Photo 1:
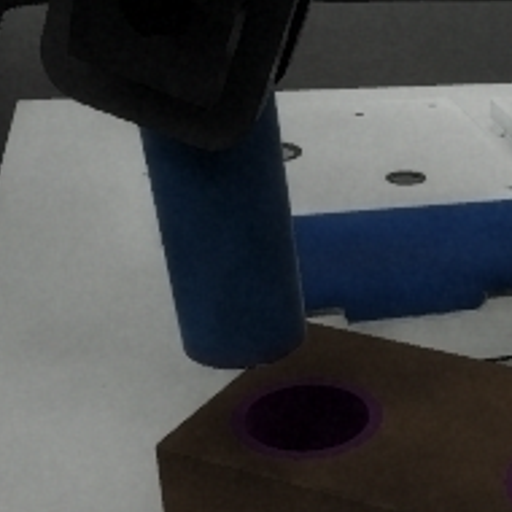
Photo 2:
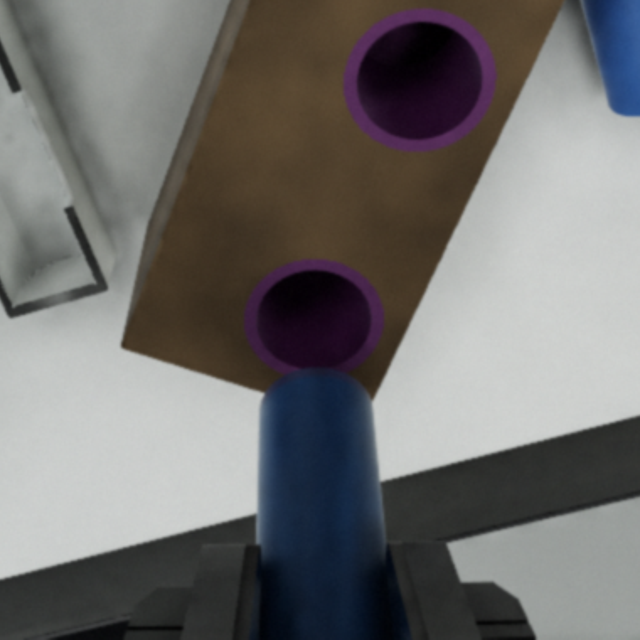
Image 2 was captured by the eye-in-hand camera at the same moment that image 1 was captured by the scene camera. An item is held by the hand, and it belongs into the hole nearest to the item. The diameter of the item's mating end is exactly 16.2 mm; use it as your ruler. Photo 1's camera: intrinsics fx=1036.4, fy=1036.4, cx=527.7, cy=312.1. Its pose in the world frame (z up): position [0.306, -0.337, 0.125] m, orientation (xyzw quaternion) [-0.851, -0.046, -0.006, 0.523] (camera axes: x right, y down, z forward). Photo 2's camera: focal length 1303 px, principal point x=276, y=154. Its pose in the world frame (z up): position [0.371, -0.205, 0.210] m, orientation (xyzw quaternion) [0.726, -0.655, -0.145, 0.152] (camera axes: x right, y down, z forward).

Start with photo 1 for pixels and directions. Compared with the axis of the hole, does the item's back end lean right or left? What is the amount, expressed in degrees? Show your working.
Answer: Leading end at x=246, y=340
20 mm back along its center line: x=223, y=198
If it were straight, that would be at x=235, y=198
The difference has a component of 12.1 px left
At about 8.43 px/mm, that's 12.1 / 8.43 = 1.4 mm
Its back end leans asin(1.4 / 20) = 4° that way, so its leading end points right
So: 4 degrees left
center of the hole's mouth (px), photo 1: x=307, y=416
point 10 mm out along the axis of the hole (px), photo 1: x=304, y=353
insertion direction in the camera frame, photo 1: [-0.06, 0.89, 0.45]
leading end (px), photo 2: x=315, y=410
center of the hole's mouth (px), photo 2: x=313, y=320
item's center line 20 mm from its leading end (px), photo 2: x=320, y=512
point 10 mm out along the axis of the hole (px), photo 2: x=314, y=358
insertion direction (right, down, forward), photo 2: [0.01, -0.41, 0.91]
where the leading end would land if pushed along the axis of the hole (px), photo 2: x=314, y=364
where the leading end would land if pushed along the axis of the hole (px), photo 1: x=252, y=415
